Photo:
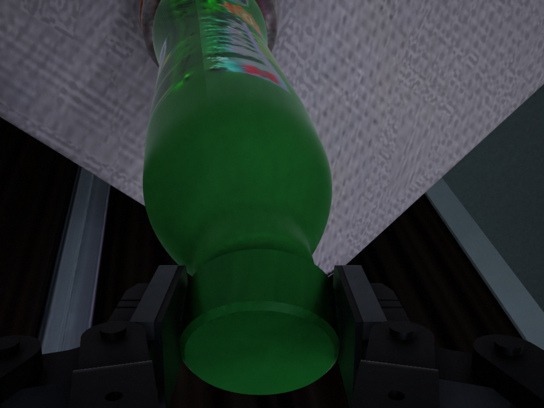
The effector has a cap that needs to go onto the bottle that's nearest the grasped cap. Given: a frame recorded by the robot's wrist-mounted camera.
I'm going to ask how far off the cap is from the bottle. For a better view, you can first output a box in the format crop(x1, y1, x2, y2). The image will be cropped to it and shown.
crop(150, 158, 400, 408)
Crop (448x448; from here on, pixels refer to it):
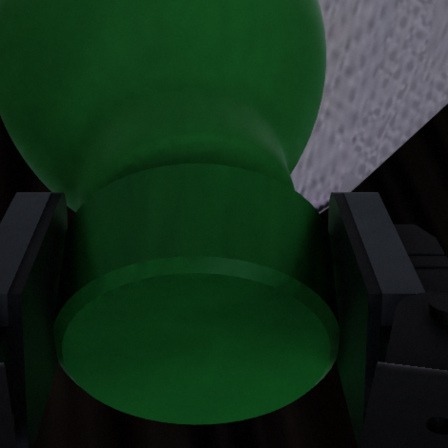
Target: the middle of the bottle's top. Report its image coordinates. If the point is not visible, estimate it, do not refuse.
[192, 231]
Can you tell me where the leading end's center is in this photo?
[197, 254]
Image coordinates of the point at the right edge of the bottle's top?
[298, 210]
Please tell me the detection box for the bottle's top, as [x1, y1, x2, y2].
[84, 143, 297, 309]
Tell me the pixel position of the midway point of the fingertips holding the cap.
[197, 268]
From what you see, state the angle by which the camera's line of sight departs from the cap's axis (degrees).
51.8
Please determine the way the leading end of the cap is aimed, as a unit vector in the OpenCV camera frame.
[0.00, -0.68, 0.74]
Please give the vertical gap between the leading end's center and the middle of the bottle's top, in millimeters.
5.1
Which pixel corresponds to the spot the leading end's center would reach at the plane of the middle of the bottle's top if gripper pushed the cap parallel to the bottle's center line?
[193, 232]
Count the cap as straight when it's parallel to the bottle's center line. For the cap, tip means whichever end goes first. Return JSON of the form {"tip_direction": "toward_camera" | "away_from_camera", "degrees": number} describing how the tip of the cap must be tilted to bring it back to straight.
{"tip_direction": "away_from_camera", "degrees": 8.5}
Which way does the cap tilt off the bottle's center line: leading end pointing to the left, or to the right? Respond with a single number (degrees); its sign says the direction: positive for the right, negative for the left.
9.1
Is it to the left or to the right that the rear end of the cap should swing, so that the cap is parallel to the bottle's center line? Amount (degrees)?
9.1° right
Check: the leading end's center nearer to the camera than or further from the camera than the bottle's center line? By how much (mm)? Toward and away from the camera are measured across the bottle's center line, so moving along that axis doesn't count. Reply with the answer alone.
0.3 mm further
